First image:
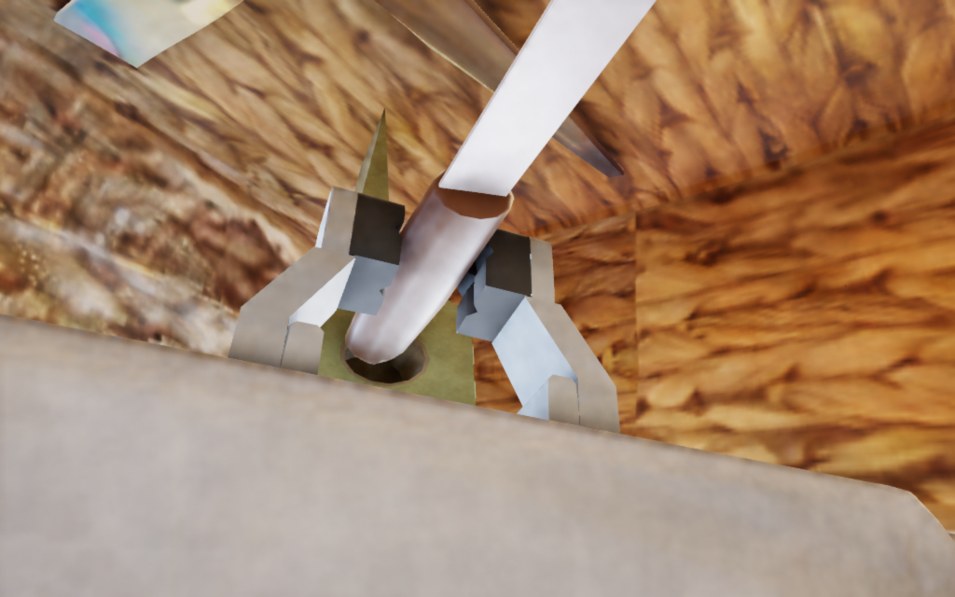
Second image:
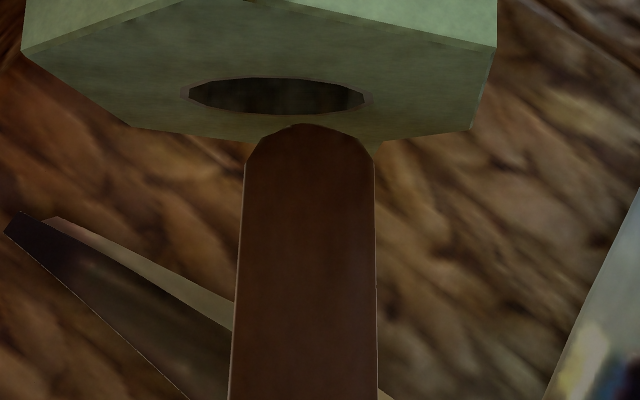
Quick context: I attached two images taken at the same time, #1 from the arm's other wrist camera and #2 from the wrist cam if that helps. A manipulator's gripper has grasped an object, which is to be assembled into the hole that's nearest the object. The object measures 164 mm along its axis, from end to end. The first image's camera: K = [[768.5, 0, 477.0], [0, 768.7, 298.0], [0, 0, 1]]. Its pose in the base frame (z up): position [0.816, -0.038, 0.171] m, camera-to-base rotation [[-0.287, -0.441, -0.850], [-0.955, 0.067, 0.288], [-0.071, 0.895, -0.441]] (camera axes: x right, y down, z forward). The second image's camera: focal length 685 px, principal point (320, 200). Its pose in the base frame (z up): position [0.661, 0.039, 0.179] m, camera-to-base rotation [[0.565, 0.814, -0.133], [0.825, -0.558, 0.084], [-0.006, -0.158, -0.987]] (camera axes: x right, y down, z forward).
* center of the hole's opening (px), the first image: (386, 356)
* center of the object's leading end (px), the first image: (373, 346)
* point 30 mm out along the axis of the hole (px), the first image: (416, 315)
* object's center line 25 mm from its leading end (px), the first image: (394, 314)
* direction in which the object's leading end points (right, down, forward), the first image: [-0.32, 0.36, 0.87]
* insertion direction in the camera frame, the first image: [-0.35, 0.39, 0.85]
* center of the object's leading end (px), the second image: (309, 135)
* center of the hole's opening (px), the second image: (274, 97)
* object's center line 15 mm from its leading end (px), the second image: (305, 251)
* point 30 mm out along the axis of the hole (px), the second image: (260, 334)
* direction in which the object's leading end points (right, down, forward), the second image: [0.03, -0.98, 0.19]
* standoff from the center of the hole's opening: 4.7 mm
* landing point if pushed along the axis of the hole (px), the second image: (311, 100)
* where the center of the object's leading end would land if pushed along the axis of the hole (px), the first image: (369, 352)
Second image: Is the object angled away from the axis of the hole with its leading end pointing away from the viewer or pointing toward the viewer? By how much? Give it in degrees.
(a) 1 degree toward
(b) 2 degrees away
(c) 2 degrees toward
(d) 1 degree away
b
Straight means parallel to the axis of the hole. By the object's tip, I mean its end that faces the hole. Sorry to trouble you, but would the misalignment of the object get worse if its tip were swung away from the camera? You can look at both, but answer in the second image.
Yes
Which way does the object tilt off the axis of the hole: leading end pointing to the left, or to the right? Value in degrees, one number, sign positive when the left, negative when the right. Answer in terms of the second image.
+1
